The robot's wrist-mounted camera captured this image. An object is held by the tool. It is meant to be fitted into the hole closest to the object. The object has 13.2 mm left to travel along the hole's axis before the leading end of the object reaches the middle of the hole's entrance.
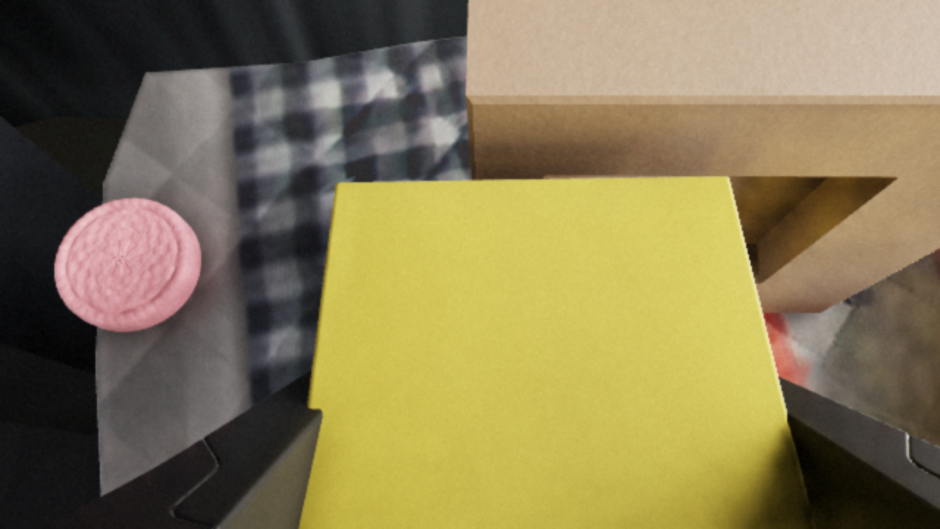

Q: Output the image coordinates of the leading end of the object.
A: (522, 276)
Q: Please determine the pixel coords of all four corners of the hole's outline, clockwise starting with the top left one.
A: (543, 175), (899, 176), (762, 283), (526, 280)
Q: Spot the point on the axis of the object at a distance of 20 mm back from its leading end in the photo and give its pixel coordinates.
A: (527, 378)
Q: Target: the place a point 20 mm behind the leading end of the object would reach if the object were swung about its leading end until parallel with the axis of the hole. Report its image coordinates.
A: (523, 384)
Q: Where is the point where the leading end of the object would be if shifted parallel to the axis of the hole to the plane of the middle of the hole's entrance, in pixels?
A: (522, 211)
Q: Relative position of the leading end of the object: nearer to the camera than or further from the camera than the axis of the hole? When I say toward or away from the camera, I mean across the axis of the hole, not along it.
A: Nearer
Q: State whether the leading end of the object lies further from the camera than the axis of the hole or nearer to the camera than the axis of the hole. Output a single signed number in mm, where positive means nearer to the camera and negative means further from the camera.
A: 20.2
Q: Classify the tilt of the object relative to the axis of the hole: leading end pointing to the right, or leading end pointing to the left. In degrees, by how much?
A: Left, 3.5 deg
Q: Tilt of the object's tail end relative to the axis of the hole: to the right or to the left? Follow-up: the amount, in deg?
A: Right, 3.5 deg
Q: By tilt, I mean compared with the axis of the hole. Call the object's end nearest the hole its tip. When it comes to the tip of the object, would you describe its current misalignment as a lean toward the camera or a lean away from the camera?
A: Away
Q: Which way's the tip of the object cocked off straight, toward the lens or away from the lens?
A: Away
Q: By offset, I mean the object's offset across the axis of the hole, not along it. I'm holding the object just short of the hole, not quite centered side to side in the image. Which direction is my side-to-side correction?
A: Rightward.
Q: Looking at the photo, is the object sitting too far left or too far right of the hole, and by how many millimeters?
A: Too far left, 29.6 mm
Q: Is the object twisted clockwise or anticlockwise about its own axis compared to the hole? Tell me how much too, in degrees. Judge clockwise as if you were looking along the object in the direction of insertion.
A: Clockwise, 0.1 deg
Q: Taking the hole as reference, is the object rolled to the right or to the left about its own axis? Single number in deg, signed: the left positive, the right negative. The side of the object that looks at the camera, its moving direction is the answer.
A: -0.1
